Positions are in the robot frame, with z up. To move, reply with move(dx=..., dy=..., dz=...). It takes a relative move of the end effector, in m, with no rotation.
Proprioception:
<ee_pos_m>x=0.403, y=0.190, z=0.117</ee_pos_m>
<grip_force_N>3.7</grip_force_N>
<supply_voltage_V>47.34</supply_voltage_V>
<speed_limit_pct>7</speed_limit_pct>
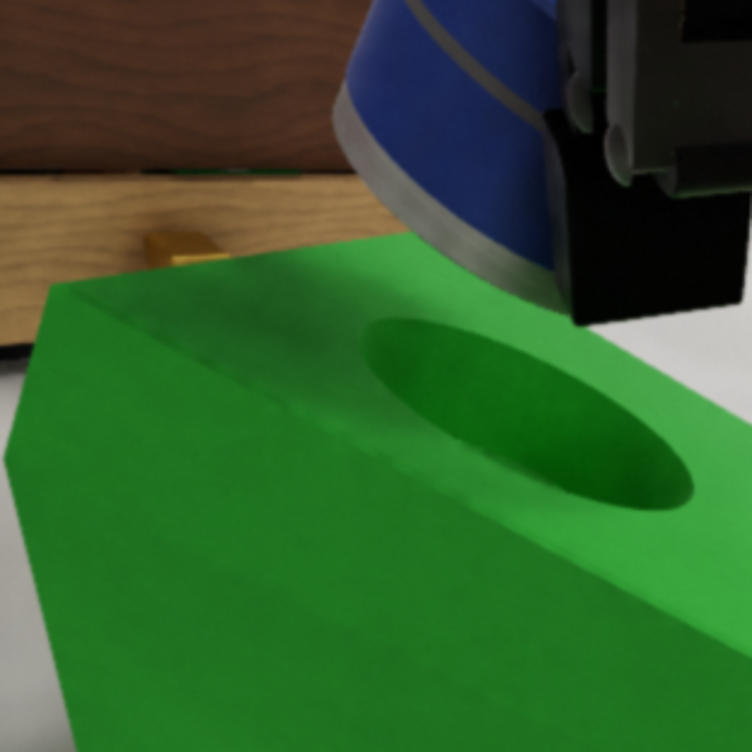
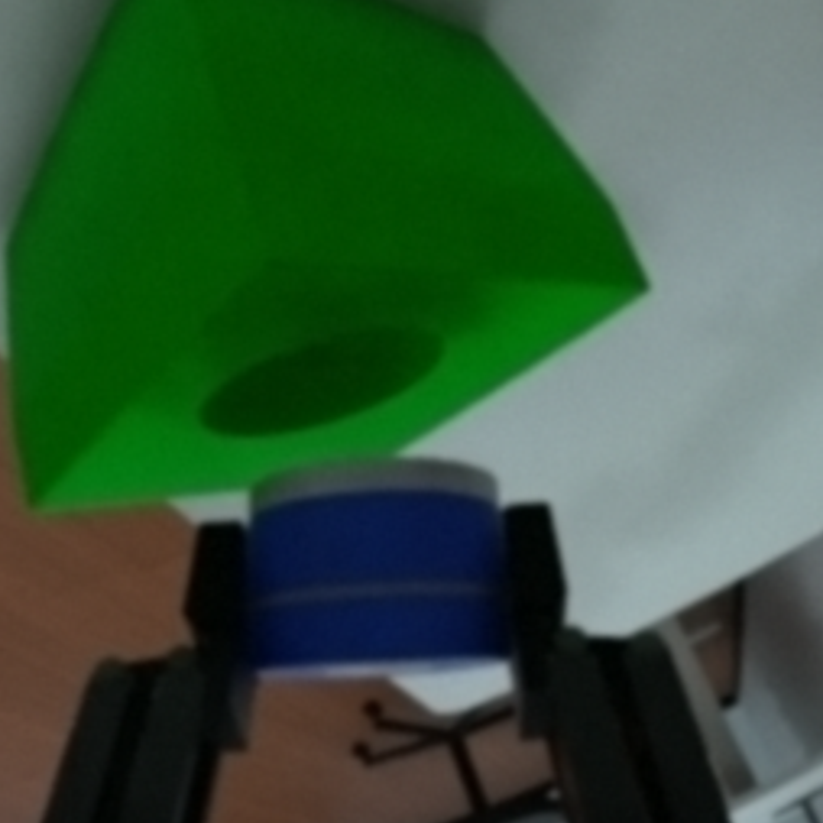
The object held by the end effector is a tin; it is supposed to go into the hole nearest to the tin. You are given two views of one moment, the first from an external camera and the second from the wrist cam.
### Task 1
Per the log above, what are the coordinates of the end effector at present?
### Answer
x=0.403, y=0.190, z=0.117
